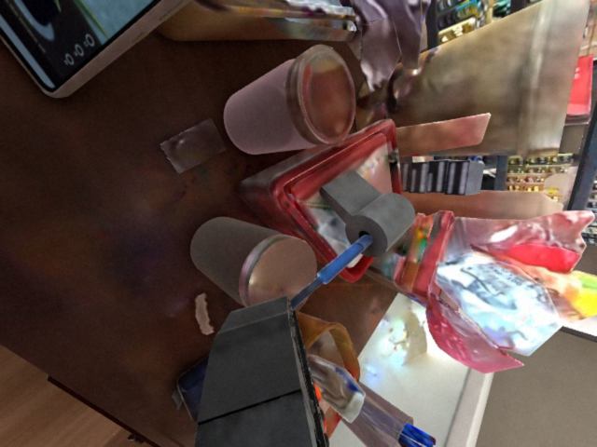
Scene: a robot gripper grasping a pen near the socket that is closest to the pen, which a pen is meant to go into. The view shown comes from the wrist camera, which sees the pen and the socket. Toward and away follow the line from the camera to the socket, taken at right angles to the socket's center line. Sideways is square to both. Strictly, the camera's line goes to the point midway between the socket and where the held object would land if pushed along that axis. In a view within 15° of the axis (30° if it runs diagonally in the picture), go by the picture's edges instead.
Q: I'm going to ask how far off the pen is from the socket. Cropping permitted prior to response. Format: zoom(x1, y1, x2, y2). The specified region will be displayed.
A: zoom(310, 170, 410, 270)
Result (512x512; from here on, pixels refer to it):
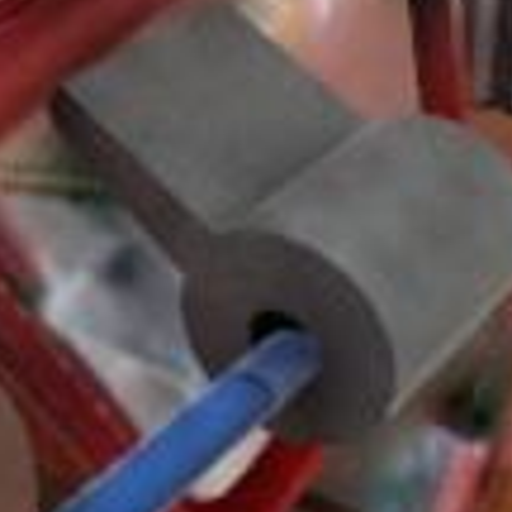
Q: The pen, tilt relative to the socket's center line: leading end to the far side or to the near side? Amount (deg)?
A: Near side, 1°
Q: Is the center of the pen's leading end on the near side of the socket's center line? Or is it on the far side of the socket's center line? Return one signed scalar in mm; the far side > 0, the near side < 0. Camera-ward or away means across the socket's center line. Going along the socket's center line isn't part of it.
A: -3
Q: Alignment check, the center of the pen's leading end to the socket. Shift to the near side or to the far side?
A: Far side
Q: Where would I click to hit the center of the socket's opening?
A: (280, 341)
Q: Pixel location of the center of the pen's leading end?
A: (302, 346)
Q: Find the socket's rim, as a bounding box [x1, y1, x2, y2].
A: [249, 309, 313, 374]
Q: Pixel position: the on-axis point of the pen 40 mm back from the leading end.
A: (132, 494)
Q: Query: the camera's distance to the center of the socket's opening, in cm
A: 18.0 cm
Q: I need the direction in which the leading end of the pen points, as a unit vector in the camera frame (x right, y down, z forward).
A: [0.72, -0.44, 0.54]
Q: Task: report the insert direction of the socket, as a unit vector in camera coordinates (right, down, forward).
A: [0.70, -0.44, 0.56]
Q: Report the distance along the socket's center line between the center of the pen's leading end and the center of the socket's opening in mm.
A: 0 mm
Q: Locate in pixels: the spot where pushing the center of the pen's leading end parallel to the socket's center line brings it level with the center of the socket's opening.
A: (304, 344)
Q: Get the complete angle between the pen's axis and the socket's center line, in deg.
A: 1°
